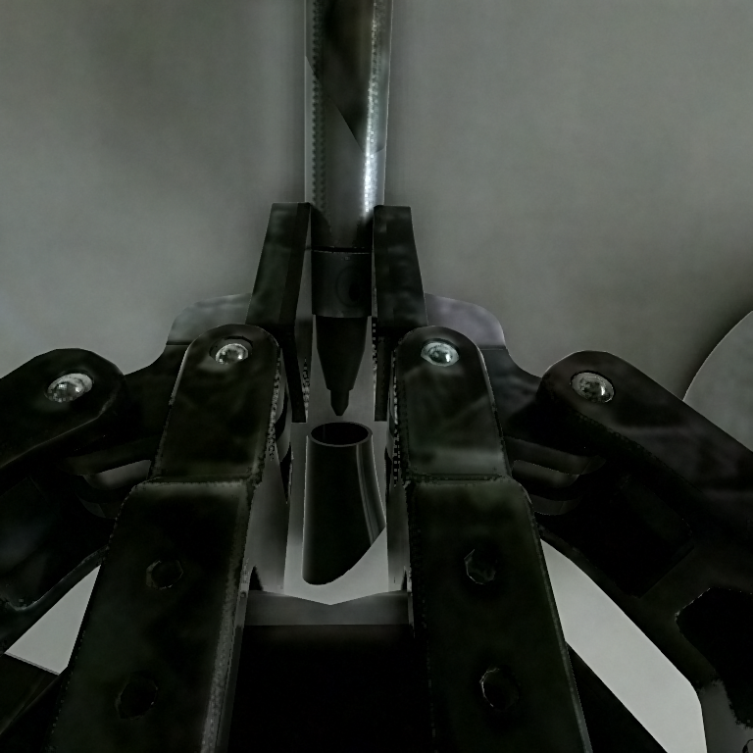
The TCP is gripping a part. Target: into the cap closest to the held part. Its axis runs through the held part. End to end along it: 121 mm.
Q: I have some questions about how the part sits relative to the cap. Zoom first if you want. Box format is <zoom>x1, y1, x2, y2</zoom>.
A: <zoom>180, 300, 410, 530</zoom>
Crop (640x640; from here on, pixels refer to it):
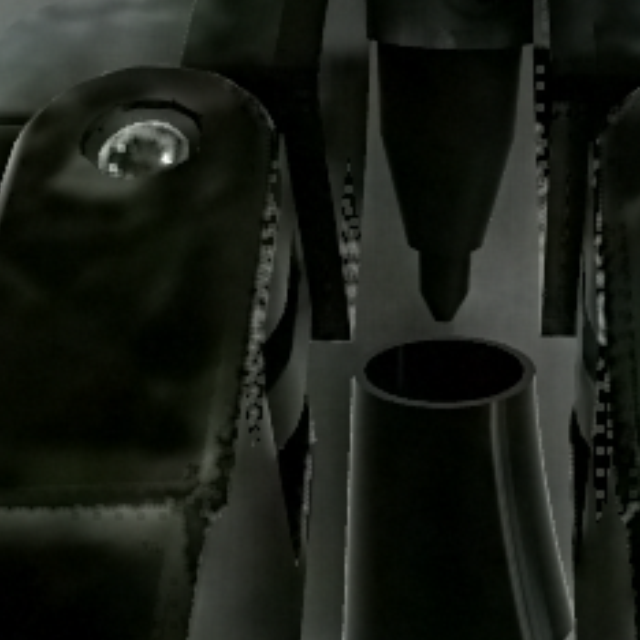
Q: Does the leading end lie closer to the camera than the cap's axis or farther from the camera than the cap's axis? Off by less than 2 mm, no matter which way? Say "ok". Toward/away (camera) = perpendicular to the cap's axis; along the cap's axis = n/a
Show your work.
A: Leading end at (443, 322), cap at (444, 369)
Gap along the axis ≈ 7.3 mm
Pushed straight in, it lands at (442, 406)
Its miss has a component of 36.3 px closer to the camera
Scale that way ≈ 4.86 px/mm
Offset = 36.3 / 4.86 = 7.5 mm
So: closer
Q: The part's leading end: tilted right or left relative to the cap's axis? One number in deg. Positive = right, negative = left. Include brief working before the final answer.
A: Leading end at (443, 322)
20 mm back along its center line: (449, 77)
If it were straight, that would be at (444, 75)
The difference has a component of 4.5 px right
At about 13.3 px/mm, that's 4.5 / 13.3 = 0.3 mm
Its back end leans asin(0.3 / 20) = 1° that way, so its leading end points left
So: -1
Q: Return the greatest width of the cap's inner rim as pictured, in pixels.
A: 160
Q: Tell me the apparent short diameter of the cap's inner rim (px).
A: 63
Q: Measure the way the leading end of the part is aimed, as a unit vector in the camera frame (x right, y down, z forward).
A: [-0.04, 0.95, 0.31]
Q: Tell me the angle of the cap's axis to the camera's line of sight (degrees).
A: 67
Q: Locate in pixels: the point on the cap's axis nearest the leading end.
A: (445, 289)
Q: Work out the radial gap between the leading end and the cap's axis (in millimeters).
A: 7.5
